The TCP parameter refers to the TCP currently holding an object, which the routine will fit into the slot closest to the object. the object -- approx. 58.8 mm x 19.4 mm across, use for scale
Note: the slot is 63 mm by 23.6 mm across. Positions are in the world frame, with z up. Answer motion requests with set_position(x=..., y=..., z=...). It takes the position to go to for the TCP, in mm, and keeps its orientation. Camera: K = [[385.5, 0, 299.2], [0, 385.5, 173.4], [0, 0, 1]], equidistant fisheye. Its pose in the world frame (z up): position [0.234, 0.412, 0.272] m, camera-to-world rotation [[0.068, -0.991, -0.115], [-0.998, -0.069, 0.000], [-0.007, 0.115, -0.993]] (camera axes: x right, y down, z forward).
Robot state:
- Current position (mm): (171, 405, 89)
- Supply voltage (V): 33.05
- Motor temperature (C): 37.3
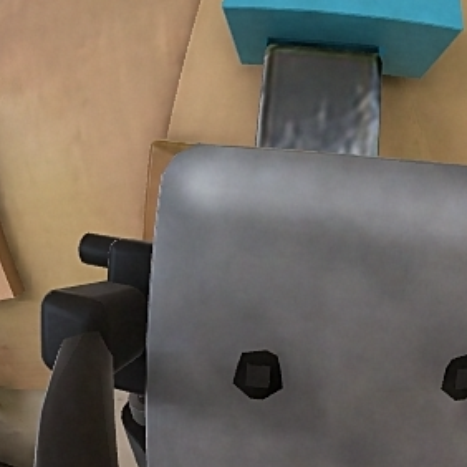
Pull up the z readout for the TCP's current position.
89
